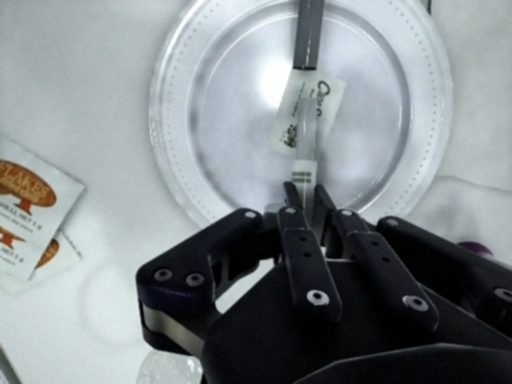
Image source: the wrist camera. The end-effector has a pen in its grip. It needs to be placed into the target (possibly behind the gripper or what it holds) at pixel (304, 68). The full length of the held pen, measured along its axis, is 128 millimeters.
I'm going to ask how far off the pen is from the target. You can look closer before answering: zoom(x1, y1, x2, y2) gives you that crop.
zoom(230, 40, 380, 190)
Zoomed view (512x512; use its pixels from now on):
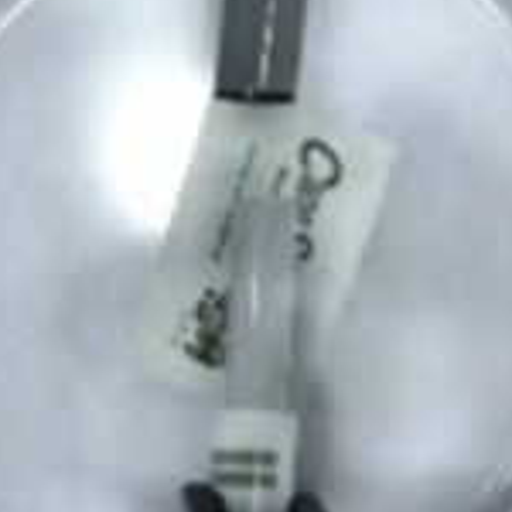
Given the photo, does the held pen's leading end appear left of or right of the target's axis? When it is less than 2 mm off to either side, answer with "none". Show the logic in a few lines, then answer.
Leading end at (264, 205), target at (254, 97)
Gap along the axis ≈ 17.7 mm
Pushed straight in, it lands at (277, 94)
Its miss has a component of 22.6 px right
Scale that way ≈ 5.94 px/mm
Offset = 22.6 / 5.94 = 3.8 mm
=> right
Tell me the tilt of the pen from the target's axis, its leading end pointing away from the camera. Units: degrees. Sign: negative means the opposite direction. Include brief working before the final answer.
If it were straight, the pen would be seen about 87° from end-on
It's seen about 72° from end-on
Its rear end leans 87 - 72 = 15° toward the camera, so its leading end points away from the camera
=> 15
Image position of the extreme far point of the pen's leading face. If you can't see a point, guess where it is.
(264, 214)
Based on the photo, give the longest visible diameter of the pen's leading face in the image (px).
63 px
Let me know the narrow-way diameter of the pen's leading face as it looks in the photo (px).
20 px
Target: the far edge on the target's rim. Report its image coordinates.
(254, 103)
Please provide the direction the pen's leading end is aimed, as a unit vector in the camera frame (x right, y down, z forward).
[0.05, -1.00, -0.02]
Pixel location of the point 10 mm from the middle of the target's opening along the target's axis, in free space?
(248, 158)
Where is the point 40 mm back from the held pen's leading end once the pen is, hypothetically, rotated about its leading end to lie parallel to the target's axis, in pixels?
(238, 432)
